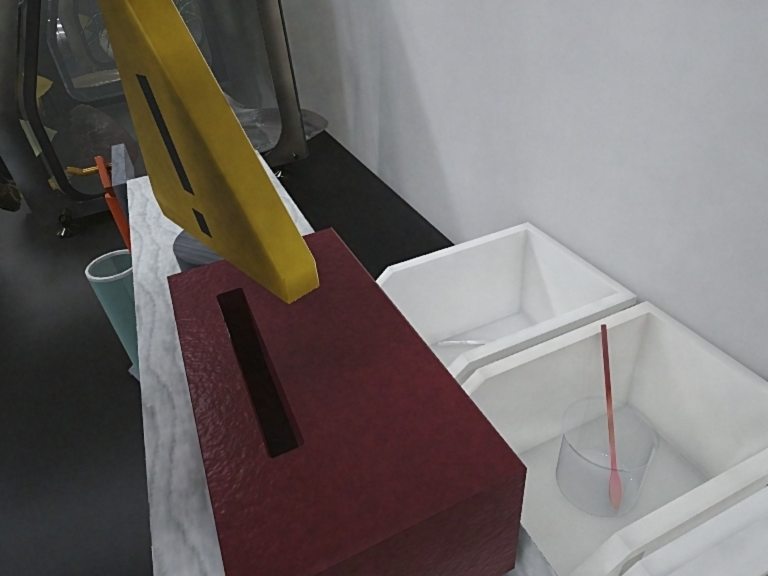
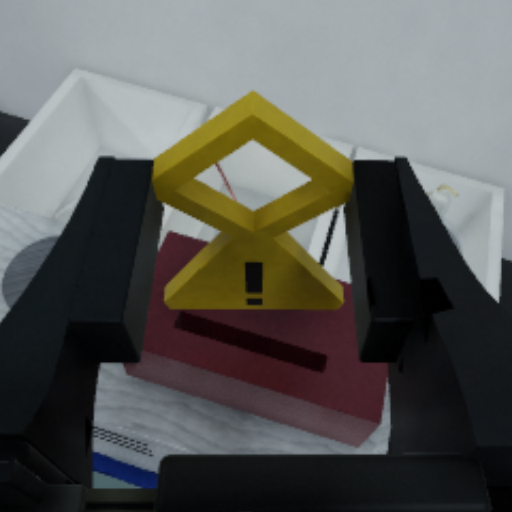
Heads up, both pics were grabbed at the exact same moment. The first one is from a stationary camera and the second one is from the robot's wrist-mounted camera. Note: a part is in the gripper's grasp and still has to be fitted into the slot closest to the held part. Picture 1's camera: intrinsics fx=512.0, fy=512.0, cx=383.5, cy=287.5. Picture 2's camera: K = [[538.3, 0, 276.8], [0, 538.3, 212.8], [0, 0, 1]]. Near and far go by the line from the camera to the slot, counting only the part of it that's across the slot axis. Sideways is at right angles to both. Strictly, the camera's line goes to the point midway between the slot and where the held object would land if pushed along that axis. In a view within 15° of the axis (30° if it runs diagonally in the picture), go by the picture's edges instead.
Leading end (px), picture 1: (229, 246)
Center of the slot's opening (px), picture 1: (252, 356)
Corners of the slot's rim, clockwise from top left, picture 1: (215, 295), (241, 287), (305, 444), (269, 459)
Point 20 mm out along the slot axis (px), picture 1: (231, 291)
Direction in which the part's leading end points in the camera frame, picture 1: [0.16, 0.81, 0.57]
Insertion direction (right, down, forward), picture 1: [0.09, 0.80, 0.59]
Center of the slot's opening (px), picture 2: (250, 341)
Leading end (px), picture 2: (254, 300)
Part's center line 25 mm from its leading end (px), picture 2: (254, 268)
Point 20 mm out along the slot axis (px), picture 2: (253, 320)
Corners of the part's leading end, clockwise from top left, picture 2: (170, 291), (338, 292), (339, 310), (168, 309)
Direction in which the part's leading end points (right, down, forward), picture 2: [-0.03, 0.55, 0.84]
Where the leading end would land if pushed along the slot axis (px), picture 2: (250, 334)
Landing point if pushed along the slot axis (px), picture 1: (262, 350)

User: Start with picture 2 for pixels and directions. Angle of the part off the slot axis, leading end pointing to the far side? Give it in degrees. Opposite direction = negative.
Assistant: +3

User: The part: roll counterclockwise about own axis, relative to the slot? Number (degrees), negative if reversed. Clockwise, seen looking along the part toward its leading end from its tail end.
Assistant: +16

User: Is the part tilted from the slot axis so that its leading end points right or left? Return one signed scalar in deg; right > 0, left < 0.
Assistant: +3

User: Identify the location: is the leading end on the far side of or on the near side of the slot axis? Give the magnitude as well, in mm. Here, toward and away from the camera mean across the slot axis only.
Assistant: 2.7 mm to the far side
